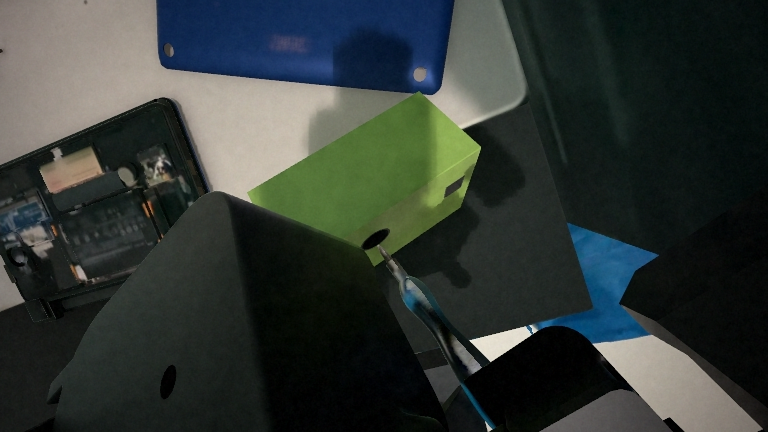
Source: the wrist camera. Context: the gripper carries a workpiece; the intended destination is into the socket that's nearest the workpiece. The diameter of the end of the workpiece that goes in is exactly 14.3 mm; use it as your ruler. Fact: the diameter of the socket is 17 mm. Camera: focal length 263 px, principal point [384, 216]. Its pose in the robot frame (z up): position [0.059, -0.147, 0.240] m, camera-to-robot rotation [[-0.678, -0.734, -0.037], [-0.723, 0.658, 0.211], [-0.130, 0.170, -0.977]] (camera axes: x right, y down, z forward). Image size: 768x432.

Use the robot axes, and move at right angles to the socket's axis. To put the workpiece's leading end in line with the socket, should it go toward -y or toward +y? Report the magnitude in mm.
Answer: 1 mm -y
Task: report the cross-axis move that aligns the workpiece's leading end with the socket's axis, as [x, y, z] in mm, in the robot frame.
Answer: [0.8, -1.2, 1.5]
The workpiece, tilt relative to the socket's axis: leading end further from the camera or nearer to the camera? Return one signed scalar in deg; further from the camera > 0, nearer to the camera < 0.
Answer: -5
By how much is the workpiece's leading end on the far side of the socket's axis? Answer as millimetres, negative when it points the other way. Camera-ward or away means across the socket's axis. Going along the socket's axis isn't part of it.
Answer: 2
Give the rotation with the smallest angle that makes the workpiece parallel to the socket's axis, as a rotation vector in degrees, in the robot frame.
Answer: [0, 6, 0]
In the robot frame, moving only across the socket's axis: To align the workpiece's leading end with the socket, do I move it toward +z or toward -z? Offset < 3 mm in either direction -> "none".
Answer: none
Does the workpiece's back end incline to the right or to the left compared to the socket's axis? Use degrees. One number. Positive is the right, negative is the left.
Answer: 2
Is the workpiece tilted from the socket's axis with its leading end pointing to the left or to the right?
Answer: left
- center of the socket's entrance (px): [375, 239]
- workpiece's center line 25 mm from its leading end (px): [406, 282]
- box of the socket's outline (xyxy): [362, 229, 388, 249]
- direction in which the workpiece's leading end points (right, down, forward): [-0.59, -0.74, 0.31]
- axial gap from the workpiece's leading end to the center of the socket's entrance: 3 mm
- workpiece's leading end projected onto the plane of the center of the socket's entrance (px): [375, 241]
